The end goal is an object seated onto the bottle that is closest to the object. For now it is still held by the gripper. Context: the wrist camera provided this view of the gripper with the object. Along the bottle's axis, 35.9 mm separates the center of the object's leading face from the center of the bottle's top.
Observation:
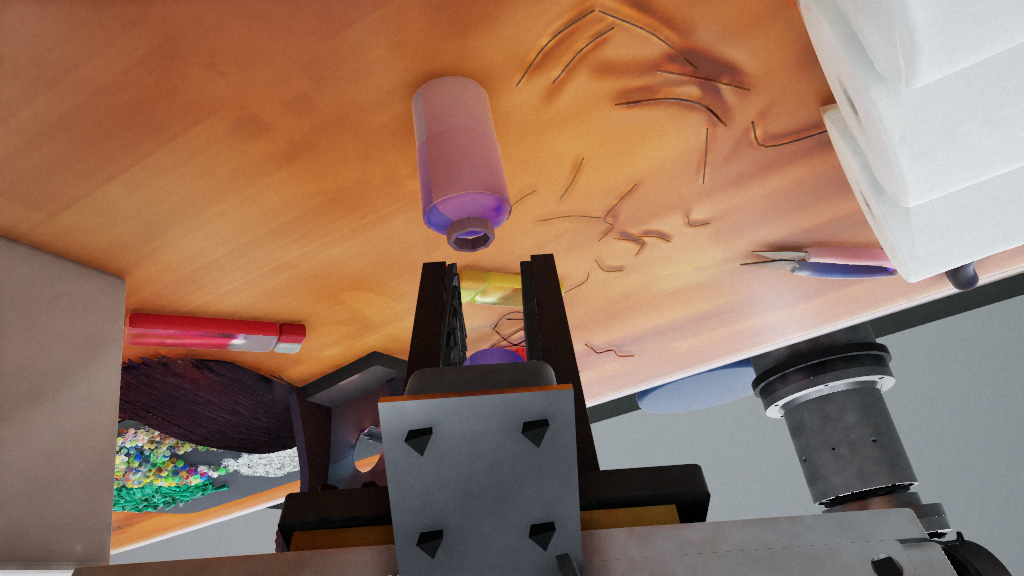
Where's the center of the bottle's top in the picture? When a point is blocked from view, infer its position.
(471, 240)

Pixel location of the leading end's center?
(494, 367)

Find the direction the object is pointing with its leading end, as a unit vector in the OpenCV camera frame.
[-0.04, -0.59, 0.80]

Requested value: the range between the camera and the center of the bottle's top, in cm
19.6 cm

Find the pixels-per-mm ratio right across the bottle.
3.5

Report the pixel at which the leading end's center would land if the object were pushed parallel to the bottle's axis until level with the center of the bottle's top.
(477, 253)

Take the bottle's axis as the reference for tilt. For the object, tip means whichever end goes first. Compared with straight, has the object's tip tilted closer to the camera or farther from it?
Farther from the camera.

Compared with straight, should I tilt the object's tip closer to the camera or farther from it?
Closer to the camera.

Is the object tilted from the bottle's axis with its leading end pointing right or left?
right

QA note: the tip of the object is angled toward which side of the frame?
Right

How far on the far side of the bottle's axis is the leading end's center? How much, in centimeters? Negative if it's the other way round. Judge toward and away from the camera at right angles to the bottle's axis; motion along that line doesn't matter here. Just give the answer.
0.81

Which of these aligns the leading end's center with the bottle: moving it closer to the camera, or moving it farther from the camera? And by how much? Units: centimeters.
0.81 cm closer
